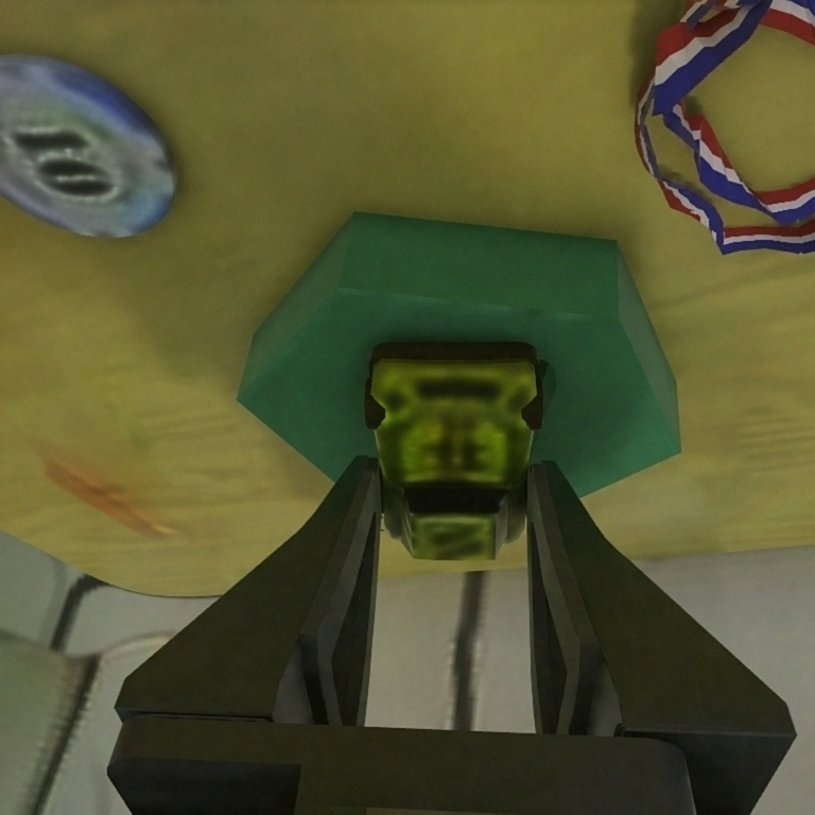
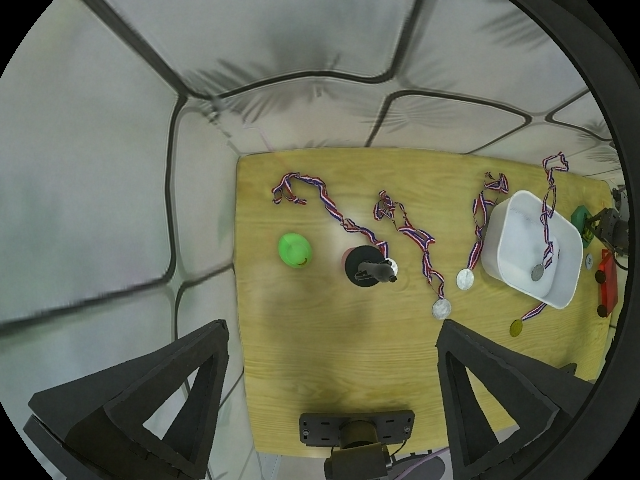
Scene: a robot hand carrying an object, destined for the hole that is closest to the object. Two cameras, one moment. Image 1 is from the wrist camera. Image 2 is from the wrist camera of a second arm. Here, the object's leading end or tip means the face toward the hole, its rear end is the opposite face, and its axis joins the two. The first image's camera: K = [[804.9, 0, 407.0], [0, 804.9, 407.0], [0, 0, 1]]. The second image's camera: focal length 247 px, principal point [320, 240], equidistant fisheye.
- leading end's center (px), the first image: [454, 431]
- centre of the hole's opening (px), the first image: [456, 428]
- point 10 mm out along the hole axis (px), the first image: [452, 467]
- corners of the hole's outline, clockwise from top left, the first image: [376, 340], [564, 361], [517, 495], [375, 478]
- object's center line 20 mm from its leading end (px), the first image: [453, 509]
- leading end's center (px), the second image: [587, 228]
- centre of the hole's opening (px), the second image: [585, 226]
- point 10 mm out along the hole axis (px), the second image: [589, 226]
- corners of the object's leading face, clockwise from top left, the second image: [585, 214], [592, 220], [587, 243], [580, 237]
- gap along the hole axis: 4 mm
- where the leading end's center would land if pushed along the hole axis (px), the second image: [585, 229]
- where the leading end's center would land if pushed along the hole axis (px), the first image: [455, 413]
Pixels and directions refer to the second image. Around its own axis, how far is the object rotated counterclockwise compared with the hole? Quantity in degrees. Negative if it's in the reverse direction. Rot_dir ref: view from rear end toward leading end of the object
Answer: 6
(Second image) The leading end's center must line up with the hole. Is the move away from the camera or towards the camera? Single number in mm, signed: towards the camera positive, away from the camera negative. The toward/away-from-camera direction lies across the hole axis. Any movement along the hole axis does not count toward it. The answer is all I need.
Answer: -3
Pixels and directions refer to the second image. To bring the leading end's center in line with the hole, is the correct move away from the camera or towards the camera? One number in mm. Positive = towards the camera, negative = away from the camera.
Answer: -3
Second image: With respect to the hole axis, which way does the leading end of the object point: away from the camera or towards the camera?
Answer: away
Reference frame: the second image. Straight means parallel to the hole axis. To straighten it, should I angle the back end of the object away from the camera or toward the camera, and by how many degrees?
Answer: Away from the camera, 7 degrees
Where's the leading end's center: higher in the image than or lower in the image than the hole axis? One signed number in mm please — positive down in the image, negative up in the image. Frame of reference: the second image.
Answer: 6
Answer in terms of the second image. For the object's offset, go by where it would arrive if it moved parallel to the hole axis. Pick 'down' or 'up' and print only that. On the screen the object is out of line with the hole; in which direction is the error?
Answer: down
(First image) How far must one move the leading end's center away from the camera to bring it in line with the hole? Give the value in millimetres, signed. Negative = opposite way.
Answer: 6
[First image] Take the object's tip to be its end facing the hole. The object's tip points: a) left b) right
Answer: a
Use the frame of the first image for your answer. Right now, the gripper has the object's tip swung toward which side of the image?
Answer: Left
